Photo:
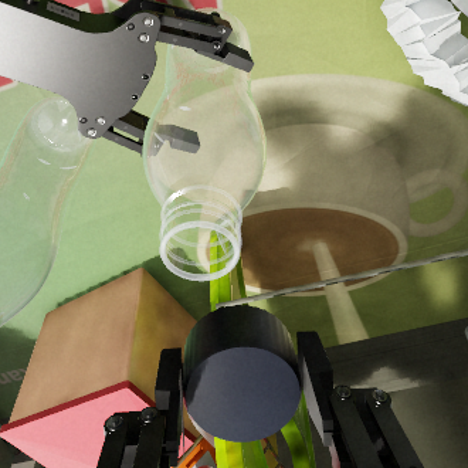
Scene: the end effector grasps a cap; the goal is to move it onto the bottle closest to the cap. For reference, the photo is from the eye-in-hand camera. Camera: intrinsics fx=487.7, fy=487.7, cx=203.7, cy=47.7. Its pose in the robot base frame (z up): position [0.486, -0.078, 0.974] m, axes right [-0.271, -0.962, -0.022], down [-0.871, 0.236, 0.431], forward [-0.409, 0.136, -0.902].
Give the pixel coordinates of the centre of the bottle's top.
(199, 254)
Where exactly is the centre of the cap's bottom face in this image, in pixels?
(238, 352)
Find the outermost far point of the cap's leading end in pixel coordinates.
(238, 397)
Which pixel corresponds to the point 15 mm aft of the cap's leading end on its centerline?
(242, 388)
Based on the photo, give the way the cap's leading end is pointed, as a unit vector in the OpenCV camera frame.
[-0.02, -0.20, 0.98]
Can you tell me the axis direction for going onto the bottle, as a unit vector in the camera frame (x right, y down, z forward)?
[0.02, -0.43, 0.90]
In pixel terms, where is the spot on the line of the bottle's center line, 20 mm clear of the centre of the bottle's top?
(198, 297)
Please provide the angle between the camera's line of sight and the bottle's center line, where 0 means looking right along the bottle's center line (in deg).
48 degrees
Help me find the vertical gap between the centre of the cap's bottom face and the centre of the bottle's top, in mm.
30.9 mm
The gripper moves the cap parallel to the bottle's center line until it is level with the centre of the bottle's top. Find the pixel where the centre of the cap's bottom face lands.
(235, 279)
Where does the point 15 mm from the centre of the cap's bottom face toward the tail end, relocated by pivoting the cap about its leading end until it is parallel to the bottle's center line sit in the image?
(240, 395)
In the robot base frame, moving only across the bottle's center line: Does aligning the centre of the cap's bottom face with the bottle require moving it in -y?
No
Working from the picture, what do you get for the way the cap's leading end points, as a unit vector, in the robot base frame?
[-0.22, 0.10, -0.97]
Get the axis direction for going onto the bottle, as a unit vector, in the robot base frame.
[0.00, 0.00, -1.00]
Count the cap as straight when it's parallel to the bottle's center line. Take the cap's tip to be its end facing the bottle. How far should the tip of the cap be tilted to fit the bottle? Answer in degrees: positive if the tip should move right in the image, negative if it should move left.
+2°
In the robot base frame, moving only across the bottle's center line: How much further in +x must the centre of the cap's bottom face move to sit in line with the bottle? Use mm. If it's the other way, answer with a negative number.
18.4
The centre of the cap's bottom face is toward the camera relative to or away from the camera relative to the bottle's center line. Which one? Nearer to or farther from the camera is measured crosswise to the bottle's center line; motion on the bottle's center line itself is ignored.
Away
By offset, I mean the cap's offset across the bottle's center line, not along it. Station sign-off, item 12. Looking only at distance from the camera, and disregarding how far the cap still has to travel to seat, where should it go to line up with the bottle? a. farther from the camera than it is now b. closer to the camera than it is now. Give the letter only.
b
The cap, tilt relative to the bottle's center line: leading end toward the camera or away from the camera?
Away
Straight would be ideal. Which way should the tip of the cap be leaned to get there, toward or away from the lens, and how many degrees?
Toward the lens, 14°
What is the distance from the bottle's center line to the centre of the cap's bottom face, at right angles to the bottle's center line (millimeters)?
21.2 mm
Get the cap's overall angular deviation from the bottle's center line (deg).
14 degrees
